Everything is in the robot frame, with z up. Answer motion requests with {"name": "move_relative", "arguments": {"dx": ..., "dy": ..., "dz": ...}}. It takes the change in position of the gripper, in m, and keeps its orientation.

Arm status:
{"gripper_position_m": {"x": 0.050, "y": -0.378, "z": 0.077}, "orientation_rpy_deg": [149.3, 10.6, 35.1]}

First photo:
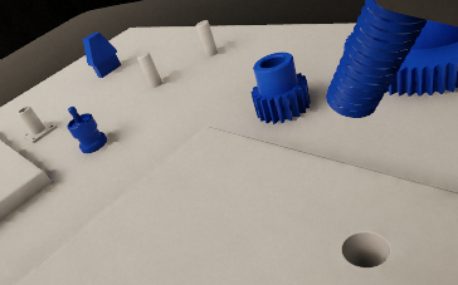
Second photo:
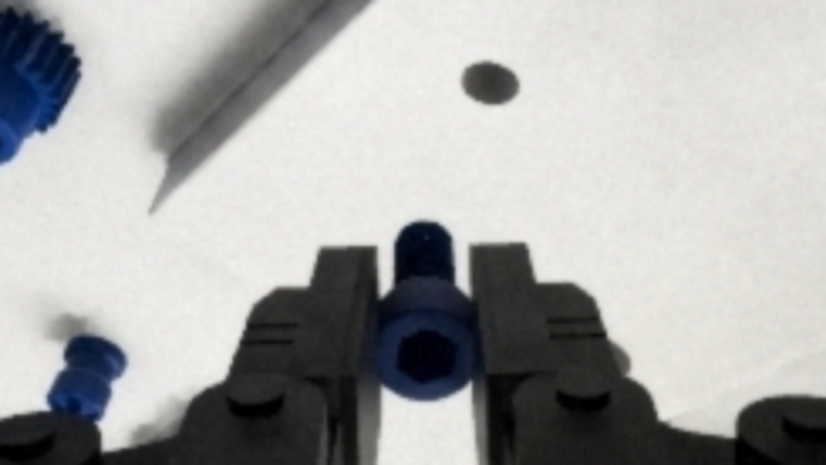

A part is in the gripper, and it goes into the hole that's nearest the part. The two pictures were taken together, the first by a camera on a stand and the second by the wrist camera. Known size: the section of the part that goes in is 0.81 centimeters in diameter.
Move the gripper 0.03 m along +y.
{"name": "move_relative", "arguments": {"dx": 0.000, "dy": 0.030, "dz": 0.000}}

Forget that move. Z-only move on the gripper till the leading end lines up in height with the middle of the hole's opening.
{"name": "move_relative", "arguments": {"dx": 0.000, "dy": 0.000, "dz": -0.033}}

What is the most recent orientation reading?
[149.3, 10.6, 35.1]
